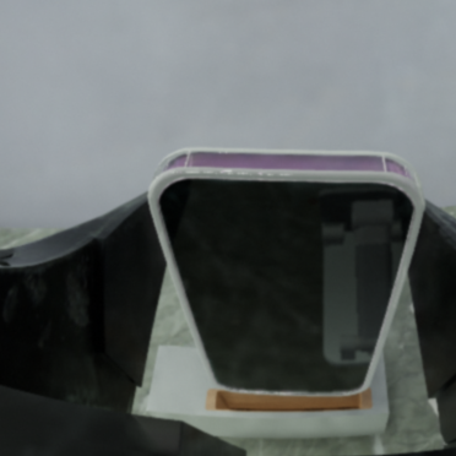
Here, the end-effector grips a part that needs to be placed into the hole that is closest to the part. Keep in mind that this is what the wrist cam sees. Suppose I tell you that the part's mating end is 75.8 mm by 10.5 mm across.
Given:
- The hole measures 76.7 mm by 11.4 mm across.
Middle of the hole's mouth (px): (287, 401)
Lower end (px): (289, 387)
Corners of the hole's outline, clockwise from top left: (216, 390), (360, 388), (362, 407), (214, 409)
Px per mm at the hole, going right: 1.9
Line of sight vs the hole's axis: 21°
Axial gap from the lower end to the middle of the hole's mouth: 16 mm
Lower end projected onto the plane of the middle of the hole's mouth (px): (292, 397)
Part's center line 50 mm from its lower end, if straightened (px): (277, 344)

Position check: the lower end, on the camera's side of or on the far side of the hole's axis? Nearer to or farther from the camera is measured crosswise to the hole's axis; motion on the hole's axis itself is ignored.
Far side

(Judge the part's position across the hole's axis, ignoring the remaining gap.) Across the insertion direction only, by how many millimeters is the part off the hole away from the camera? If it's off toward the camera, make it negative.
+1 mm

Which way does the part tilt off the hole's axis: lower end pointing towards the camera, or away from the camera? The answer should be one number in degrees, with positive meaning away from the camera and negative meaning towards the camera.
1

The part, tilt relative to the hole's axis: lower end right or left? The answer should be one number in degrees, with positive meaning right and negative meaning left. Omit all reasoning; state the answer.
-5

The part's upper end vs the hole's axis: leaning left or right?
Right
